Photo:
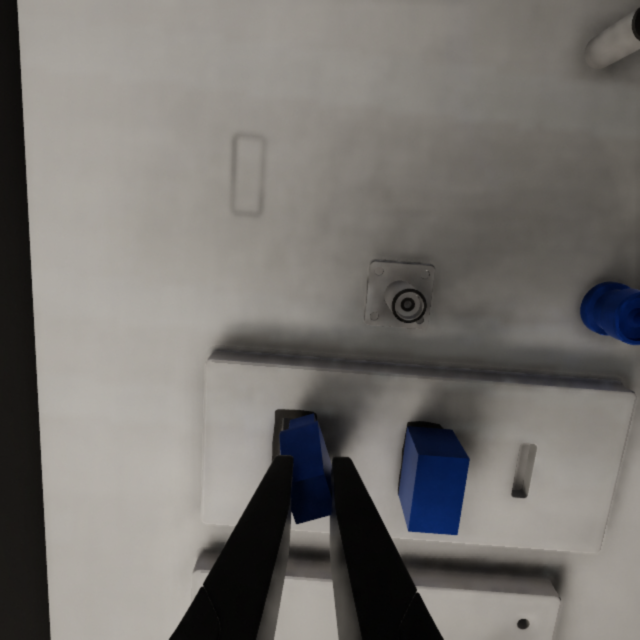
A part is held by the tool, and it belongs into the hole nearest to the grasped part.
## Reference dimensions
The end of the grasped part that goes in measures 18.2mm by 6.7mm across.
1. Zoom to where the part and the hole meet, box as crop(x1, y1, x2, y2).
crop(200, 360, 410, 570)
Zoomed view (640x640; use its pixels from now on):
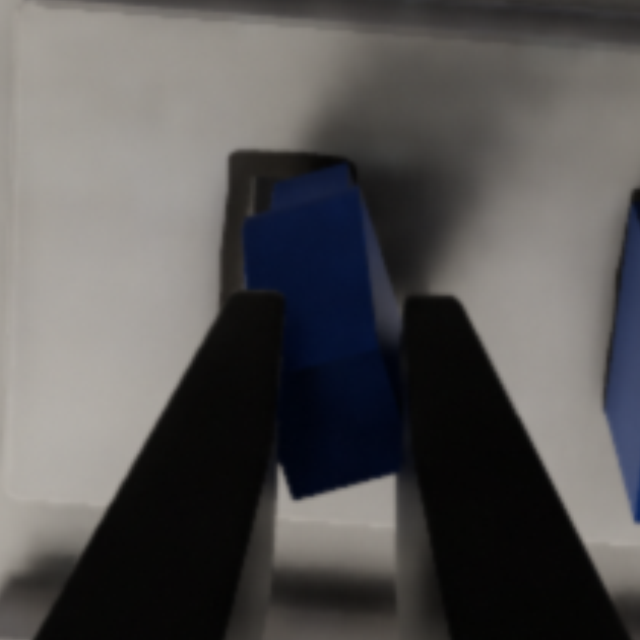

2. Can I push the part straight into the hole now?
No. Tilt the part's back end 3 degrees away from the camera, pivoting on its leading end. Twist it 21 degrees clockwise, as seen from its back end. Move the part 5.0 mm left and 3.3 mm away from the camera. Then push it straight in.

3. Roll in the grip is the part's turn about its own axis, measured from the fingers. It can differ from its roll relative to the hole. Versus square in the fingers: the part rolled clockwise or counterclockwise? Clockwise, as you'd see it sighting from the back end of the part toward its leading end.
counterclockwise

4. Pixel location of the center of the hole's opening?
(283, 277)

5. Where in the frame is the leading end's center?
(340, 266)

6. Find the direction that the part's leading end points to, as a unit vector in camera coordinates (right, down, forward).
[0.00, -0.17, 0.99]

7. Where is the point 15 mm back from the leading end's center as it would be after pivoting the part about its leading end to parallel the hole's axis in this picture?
(335, 358)

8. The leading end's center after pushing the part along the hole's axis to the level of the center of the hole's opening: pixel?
(341, 249)
